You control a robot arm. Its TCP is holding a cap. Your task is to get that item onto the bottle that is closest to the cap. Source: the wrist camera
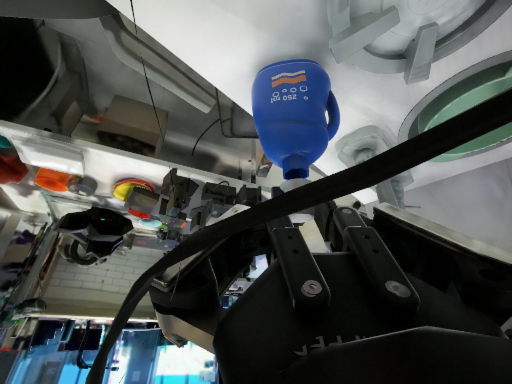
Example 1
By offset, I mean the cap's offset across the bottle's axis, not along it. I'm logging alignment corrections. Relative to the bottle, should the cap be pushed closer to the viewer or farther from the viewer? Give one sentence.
It should be pushed farther from the viewer.
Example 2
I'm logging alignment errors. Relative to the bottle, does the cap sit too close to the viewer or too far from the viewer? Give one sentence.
It sits too close to the viewer.
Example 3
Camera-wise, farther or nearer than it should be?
Nearer
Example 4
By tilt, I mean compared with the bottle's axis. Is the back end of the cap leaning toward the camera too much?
No
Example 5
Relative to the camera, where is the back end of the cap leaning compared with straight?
Away from the camera
